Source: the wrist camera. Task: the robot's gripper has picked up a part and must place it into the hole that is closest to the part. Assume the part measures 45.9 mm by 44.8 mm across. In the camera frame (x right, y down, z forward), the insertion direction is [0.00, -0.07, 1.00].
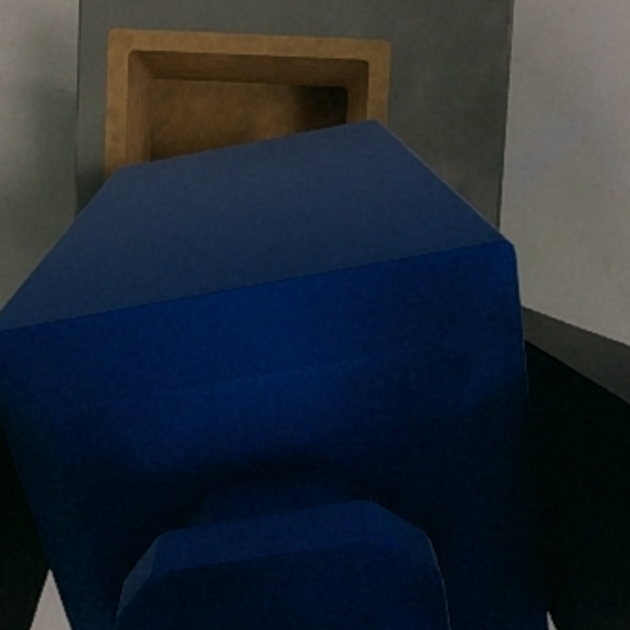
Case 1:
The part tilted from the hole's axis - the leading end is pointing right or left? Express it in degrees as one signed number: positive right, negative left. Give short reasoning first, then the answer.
Leading end at [269, 266]
50 mm back along its center line: [278, 406]
If it were straight, that would be at [277, 301]
The difference has a component of 2.0 px right
At about 8.75 px/mm, that's 2.0 / 8.75 = 0.2 mm
Its back end leans asin(0.2 / 50) = 0° that way
Answer: 0
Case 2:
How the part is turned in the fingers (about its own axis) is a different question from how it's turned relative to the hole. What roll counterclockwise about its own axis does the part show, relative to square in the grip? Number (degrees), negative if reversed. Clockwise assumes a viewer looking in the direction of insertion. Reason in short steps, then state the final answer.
Across its leading end, its midline runs from [144, 289] to [397, 243]
Square in the fingers, that would run from [141, 274] to [398, 257]
So it's rolled about 7° counterclockwise
Answer: 7
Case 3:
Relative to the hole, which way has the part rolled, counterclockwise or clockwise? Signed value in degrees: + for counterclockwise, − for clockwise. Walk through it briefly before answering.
Across its leading end, its midline runs from [144, 289] to [397, 243]
Matched to the hole, that would run from [140, 261] to [397, 271]
So it's rolled about 13° counterclockwise
Answer: 13
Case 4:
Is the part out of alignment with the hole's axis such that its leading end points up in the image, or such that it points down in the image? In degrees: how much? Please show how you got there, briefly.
Leading end at [269, 266]
50 mm back along its center line: [278, 406]
If it were straight, that would be at [277, 301]
The difference has a component of 107.6 px down in the image
At about 8.65 px/mm, that's 107.6 / 8.65 = 12.4 mm
Its back end leans asin(12.4 / 50) = 14° that way, so its leading end points up in the image
Answer: 14 degrees up
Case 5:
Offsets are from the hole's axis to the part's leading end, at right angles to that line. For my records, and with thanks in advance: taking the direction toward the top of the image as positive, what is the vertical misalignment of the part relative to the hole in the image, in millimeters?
-17.1 mm
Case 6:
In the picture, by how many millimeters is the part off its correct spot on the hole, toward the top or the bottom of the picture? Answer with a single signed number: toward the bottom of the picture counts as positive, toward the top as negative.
+17.1 mm
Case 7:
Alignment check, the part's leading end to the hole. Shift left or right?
Left
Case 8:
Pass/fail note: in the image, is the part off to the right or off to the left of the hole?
Off to the right
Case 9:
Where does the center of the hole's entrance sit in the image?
[244, 173]
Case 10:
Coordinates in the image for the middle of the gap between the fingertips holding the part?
[271, 347]
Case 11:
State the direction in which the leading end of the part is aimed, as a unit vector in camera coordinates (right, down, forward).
[0.00, -0.32, 0.95]
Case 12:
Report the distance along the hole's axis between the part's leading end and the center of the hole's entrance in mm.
Unclear from nearly end-on: about 7 to 23 mm. A side view would settle it.
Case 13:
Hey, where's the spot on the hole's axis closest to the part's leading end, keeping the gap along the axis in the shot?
[243, 169]
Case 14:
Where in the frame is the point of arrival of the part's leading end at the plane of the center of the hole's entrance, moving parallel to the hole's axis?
[268, 260]
